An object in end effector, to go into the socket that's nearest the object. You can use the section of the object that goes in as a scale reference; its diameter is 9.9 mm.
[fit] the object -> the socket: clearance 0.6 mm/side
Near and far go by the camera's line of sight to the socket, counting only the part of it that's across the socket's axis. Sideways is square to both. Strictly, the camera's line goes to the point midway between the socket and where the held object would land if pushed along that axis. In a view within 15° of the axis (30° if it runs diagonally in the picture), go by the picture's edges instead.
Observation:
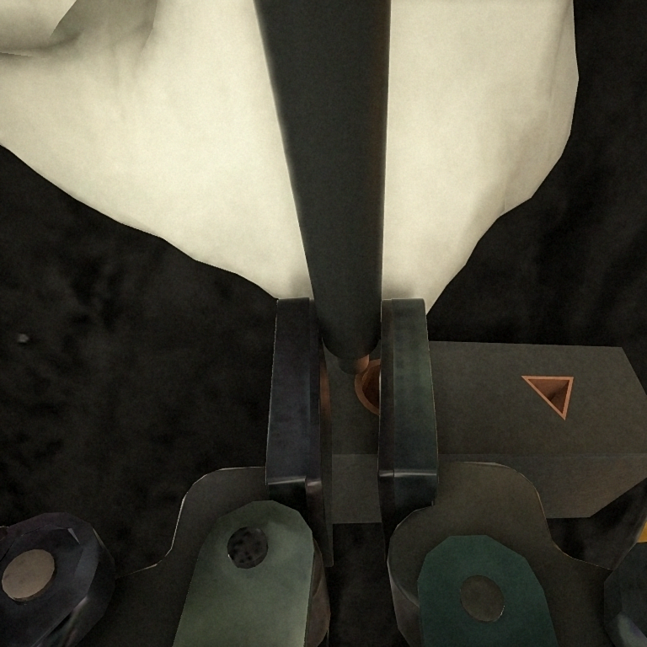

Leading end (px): [353, 360]
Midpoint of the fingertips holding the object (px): [359, 335]
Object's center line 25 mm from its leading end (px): [348, 300]
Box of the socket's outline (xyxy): [361, 364, 417, 412]
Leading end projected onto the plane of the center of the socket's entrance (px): [349, 371]
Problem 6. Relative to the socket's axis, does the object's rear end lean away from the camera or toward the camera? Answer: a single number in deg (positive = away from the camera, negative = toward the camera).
-18.5
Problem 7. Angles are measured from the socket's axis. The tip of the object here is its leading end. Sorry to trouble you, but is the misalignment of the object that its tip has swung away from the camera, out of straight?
Yes
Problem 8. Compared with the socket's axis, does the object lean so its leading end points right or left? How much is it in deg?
Right, 7.0°
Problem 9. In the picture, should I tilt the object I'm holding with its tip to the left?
Yes
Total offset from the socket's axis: 8.5 mm
